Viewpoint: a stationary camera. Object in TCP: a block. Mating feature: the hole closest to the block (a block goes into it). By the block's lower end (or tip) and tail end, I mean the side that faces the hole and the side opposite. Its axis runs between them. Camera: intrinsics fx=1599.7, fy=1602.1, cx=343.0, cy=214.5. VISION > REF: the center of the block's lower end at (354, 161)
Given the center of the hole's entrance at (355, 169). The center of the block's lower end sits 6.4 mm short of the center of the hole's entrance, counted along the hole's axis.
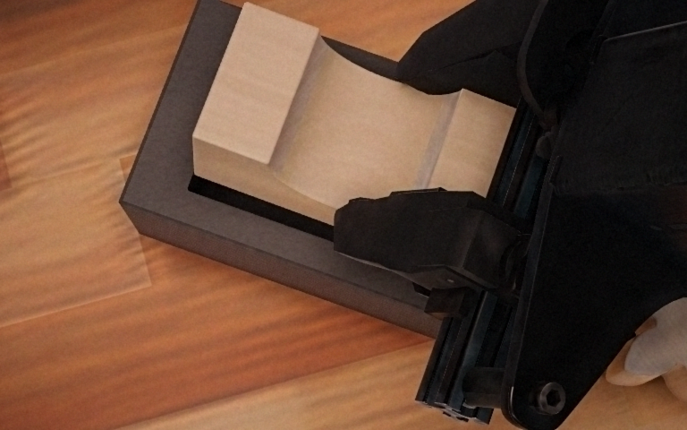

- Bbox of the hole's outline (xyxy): [186, 50, 523, 291]
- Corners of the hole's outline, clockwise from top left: (240, 50), (523, 148), (473, 291), (186, 190)
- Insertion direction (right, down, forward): [0.00, 0.19, 0.98]
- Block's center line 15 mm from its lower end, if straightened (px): (355, 144)
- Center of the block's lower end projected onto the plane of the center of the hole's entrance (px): (354, 168)
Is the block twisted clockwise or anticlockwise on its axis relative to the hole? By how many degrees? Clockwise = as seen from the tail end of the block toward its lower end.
0°
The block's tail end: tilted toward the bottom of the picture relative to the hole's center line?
No
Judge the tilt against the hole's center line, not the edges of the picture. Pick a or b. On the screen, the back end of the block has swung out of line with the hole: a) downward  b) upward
b
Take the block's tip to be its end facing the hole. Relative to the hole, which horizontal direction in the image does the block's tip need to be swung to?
Right
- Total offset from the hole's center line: 0 mm
